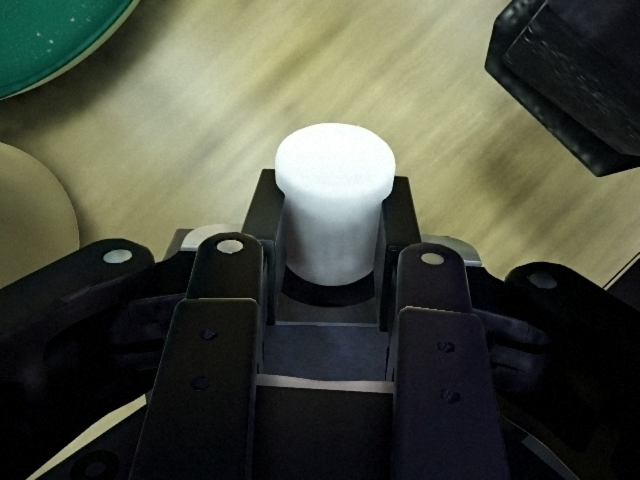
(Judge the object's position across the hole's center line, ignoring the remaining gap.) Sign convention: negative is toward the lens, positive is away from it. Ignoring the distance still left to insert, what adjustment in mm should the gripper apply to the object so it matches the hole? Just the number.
-4.6

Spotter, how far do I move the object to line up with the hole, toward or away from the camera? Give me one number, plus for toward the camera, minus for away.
+4.6 mm

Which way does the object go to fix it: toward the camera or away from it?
Toward the camera, 4.6 mm.

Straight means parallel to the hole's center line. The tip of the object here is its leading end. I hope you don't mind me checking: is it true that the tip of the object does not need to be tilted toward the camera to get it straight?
No

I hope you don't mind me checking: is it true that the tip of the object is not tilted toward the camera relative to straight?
Yes
